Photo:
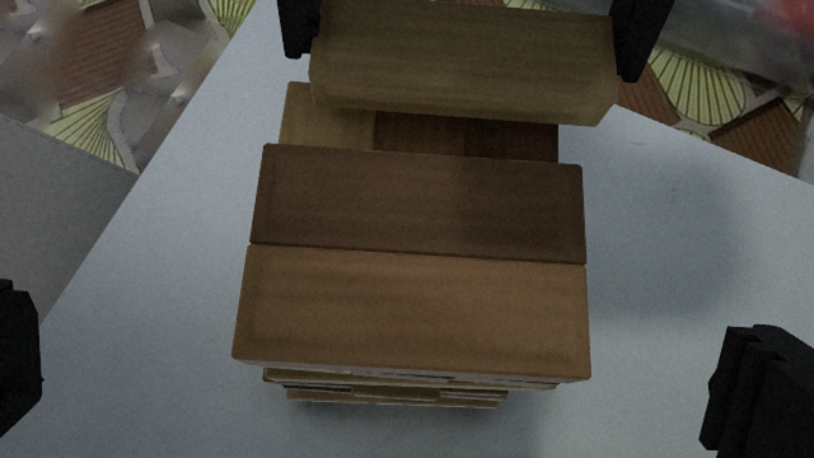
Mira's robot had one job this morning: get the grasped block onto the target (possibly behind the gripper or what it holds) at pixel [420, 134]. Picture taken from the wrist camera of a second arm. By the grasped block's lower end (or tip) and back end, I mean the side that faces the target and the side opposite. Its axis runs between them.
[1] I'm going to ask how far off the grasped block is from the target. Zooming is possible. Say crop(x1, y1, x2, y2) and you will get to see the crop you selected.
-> crop(200, 0, 640, 440)
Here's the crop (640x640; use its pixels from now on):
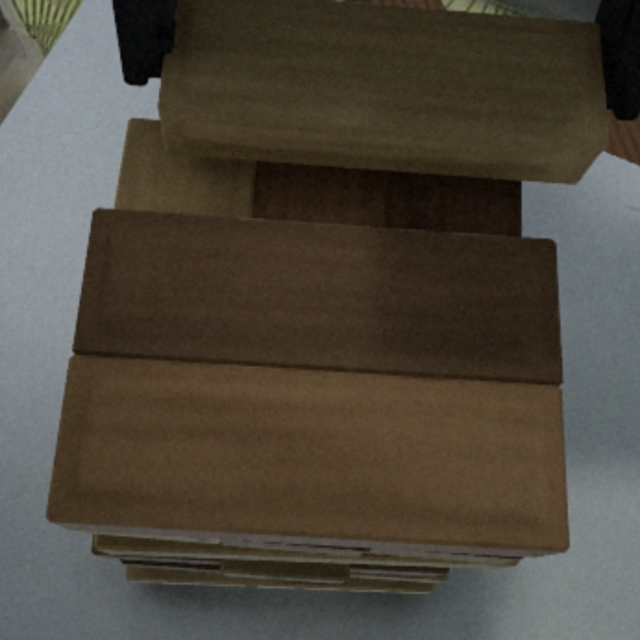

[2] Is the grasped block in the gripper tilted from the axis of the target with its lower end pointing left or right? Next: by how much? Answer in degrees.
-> Left, 1°

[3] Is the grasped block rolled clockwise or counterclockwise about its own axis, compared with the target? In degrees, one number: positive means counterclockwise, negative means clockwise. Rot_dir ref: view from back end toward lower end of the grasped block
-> 1

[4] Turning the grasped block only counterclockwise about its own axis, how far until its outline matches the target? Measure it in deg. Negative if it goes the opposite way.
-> -1

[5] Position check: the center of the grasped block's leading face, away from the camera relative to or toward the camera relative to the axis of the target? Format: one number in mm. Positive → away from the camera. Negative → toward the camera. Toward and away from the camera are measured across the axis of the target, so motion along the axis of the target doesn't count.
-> 15.4

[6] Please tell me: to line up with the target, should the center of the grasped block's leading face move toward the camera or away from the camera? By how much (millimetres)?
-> Toward, 15.4 mm

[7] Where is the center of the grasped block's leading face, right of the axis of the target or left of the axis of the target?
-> Right

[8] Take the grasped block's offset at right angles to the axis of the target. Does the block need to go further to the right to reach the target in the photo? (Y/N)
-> N

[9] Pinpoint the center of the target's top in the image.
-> (321, 195)

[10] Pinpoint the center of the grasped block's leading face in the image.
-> (375, 112)

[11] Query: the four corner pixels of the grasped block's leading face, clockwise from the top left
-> (179, 40), (570, 72), (577, 186), (165, 155)

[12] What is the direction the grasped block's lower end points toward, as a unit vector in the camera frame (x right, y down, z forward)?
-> [-0.06, 0.32, 0.95]

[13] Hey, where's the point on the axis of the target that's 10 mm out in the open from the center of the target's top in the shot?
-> (325, 163)

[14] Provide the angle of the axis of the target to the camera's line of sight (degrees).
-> 28°

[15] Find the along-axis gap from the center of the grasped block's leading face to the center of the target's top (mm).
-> 2.7 mm

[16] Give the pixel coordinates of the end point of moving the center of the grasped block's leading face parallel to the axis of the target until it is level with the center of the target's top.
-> (373, 121)
